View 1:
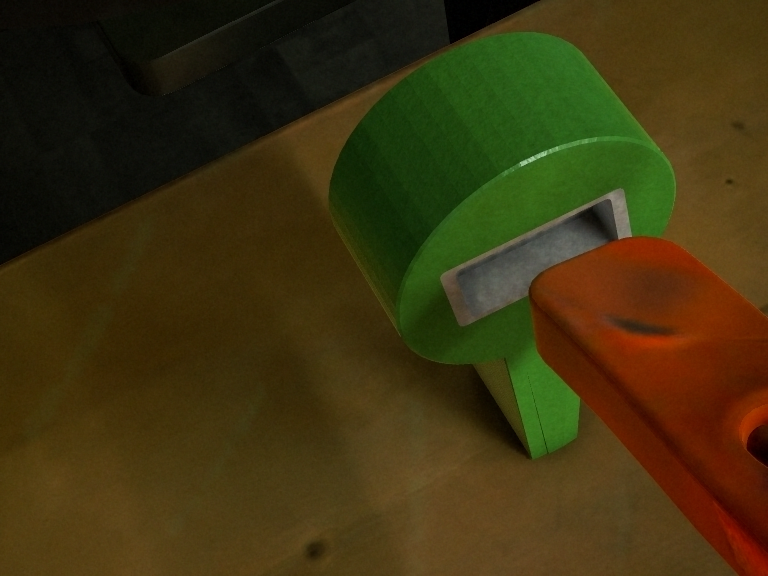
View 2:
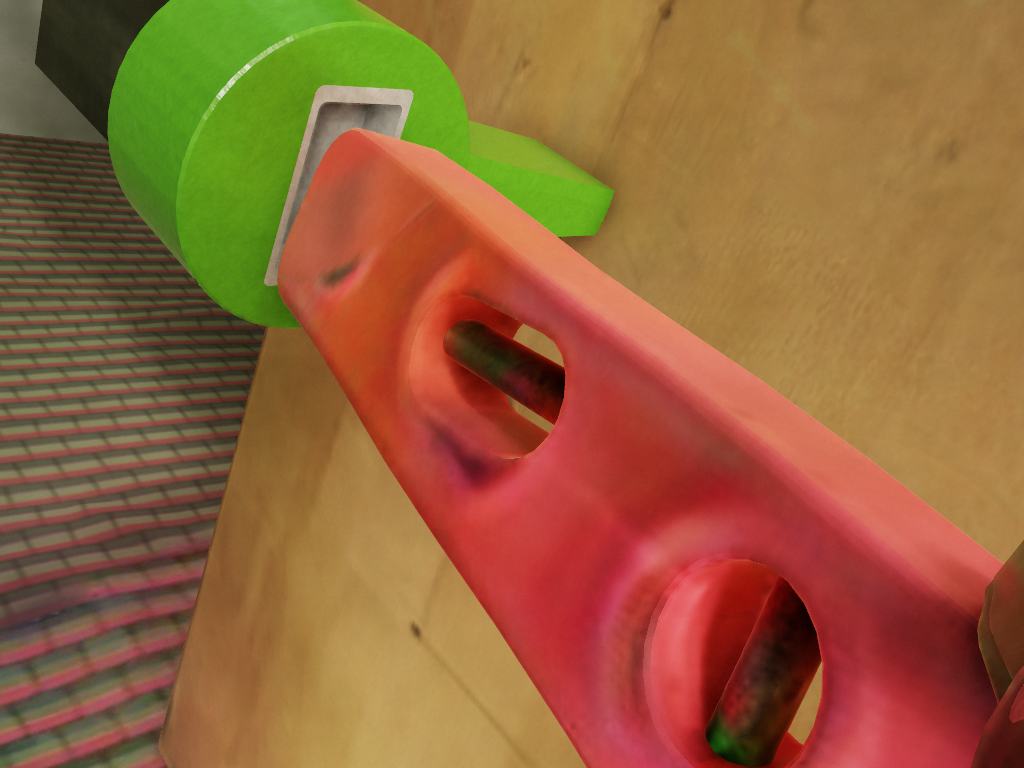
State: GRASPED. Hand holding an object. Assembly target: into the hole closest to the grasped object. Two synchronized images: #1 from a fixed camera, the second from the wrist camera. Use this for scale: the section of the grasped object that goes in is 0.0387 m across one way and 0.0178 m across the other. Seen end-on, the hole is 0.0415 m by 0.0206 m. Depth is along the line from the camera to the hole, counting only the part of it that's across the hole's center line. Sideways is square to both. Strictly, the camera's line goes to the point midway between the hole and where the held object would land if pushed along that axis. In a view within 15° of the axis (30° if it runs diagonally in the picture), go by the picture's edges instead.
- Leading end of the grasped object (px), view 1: x=586, y=279
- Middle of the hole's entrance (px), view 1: x=539, y=258
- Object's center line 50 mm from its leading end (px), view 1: x=729, y=416
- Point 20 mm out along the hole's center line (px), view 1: x=584, y=322
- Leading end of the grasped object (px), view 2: x=342, y=207
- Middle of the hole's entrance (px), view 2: x=338, y=189
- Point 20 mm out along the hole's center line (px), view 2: x=387, y=231
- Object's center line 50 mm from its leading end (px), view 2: x=445, y=317
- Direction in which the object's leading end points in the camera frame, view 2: [-0.47, -0.49, 0.73]
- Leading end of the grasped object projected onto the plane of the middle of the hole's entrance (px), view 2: x=302, y=173
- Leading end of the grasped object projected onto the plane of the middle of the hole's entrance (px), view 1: x=549, y=227

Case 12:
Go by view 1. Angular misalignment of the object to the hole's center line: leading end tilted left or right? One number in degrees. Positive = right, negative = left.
-8

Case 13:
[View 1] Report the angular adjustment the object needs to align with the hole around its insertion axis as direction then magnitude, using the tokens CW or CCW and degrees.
CCW 10

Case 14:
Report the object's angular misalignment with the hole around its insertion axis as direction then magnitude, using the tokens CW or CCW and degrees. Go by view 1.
CW 10

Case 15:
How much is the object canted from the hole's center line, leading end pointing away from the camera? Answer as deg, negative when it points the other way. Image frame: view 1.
11

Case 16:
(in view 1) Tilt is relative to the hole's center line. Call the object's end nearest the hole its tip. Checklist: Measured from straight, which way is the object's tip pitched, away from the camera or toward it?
The tip is pitched 11° away from the camera.

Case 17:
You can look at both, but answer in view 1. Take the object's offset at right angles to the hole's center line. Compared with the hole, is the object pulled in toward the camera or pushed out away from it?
Pulled in

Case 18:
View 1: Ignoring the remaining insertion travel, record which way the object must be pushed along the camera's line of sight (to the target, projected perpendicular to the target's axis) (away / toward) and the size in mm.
Away, 8.7 mm

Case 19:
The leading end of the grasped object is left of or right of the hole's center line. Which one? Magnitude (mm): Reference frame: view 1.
Right, 5.7 mm
